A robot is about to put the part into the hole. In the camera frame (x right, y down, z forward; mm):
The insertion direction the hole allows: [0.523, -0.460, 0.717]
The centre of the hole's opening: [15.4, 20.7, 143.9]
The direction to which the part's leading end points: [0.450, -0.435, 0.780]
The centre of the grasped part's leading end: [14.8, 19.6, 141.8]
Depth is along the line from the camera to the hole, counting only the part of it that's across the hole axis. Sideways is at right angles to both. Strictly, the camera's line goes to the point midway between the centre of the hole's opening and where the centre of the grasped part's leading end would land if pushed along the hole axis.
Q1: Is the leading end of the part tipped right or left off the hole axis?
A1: left

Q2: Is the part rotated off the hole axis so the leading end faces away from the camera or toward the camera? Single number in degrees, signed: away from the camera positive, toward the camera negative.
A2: 5

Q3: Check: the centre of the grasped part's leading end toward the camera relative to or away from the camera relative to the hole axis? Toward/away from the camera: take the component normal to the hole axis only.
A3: toward
